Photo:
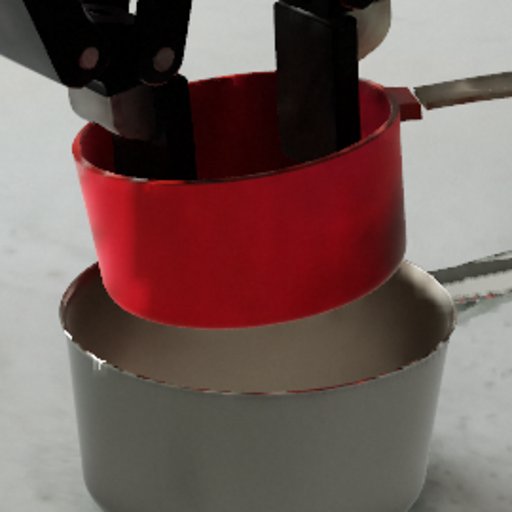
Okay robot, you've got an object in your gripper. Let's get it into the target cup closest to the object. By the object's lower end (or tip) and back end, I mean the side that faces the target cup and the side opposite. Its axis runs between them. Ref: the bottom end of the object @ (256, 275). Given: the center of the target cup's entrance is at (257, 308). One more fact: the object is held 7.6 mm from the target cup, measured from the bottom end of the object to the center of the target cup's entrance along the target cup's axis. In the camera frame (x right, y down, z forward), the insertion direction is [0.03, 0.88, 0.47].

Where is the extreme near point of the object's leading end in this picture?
(253, 332)
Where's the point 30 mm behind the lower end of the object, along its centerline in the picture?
(240, 149)
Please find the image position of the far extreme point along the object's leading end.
(258, 224)
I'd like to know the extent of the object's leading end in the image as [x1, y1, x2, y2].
[112, 222, 401, 333]
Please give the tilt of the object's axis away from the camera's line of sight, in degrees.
69°
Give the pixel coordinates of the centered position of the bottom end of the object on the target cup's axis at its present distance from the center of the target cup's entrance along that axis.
(257, 277)
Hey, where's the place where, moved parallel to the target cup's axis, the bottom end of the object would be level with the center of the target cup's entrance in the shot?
(255, 306)
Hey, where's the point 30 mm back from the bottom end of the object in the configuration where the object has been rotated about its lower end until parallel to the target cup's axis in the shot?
(258, 151)
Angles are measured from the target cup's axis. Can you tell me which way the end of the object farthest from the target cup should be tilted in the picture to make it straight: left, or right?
Right
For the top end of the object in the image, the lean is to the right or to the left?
left
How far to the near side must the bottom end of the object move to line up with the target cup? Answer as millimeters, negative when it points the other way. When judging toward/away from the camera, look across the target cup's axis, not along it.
1
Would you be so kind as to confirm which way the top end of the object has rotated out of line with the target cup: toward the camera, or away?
Away
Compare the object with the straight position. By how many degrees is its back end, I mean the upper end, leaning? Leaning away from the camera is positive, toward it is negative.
+4°
